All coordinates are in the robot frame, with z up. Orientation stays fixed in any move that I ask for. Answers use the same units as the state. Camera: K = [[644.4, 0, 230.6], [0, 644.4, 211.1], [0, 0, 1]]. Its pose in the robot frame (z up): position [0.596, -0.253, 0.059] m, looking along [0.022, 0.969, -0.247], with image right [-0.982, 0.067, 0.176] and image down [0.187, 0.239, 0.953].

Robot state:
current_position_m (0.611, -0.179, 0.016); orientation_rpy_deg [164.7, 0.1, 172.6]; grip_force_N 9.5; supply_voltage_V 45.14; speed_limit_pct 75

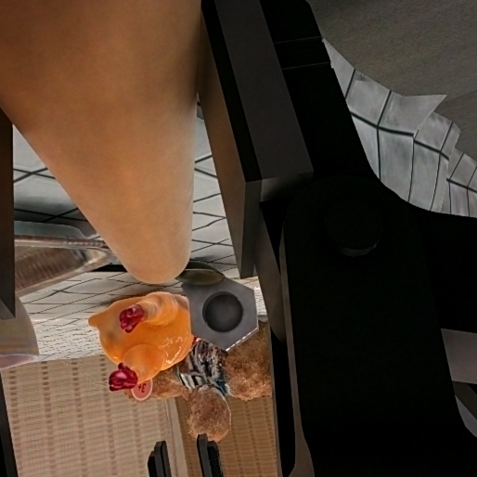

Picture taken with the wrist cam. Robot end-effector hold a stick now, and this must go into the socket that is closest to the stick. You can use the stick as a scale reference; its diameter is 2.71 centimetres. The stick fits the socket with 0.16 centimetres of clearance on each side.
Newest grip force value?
9.5 N

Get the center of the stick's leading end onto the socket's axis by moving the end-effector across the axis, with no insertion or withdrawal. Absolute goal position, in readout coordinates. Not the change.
(0.605, -0.179, 0.020)

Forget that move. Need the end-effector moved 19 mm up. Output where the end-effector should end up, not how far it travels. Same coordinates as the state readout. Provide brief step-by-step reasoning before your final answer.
Now at (0.611, -0.179, 0.016)
Move by (0.000, 0.000, 0.019)
x: 0.611 + 0.000 = 0.611
y: -0.179 + 0.000 = -0.179
z: 0.016 + 0.019 = 0.035
=> (0.611, -0.179, 0.035)
